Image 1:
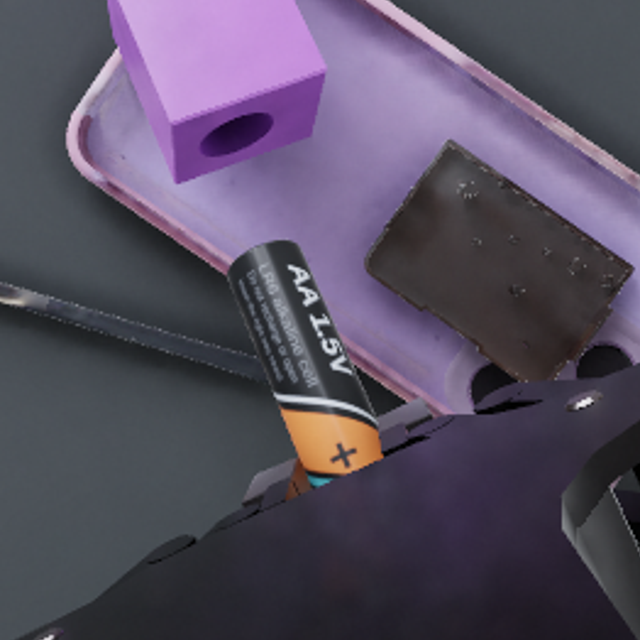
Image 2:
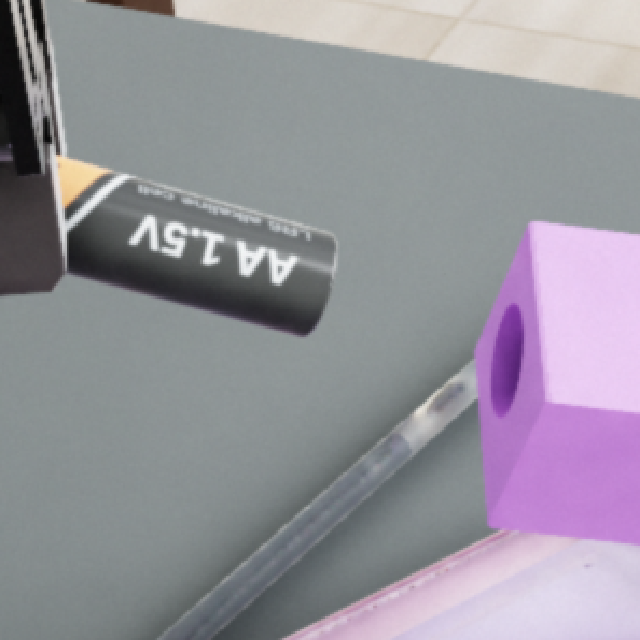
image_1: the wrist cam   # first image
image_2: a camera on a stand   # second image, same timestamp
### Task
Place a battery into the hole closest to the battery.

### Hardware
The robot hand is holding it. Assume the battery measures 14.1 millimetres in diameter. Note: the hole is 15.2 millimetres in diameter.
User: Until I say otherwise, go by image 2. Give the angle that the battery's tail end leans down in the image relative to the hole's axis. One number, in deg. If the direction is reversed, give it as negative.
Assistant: -7.8
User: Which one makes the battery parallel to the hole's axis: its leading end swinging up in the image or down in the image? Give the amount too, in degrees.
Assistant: Up, 7.8 deg
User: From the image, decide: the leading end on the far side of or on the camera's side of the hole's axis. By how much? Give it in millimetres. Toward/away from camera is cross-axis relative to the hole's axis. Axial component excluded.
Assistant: Far side, 1 mm
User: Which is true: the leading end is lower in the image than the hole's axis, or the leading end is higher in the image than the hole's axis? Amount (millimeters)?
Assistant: Higher, 7 mm
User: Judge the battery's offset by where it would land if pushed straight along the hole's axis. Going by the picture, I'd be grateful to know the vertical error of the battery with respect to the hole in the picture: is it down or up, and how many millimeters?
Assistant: Up, 7 mm
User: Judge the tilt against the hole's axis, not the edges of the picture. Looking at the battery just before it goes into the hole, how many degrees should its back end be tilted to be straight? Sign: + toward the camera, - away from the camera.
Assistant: -5.8°
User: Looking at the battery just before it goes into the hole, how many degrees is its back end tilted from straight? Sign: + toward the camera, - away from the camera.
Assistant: +5.8°
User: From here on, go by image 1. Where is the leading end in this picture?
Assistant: (262, 259)
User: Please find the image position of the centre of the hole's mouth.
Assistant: (236, 135)
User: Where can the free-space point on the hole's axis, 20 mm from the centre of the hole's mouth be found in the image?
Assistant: (278, 228)
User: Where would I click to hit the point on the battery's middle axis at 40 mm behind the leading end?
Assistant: (350, 466)
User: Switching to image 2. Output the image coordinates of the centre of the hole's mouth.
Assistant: (506, 360)
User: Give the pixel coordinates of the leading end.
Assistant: (321, 286)
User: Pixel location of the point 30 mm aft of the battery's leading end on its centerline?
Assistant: (100, 225)
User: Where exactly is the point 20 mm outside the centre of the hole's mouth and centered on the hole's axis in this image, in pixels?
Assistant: (357, 341)
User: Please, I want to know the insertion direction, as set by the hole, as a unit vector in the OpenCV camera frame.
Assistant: [0.98, 0.13, 0.15]
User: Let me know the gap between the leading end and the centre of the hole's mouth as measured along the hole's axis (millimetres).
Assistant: 25 mm
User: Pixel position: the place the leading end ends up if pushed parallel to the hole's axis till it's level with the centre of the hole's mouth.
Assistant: (511, 310)
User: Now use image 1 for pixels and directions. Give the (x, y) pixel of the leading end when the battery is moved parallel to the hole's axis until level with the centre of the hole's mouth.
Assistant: (209, 136)
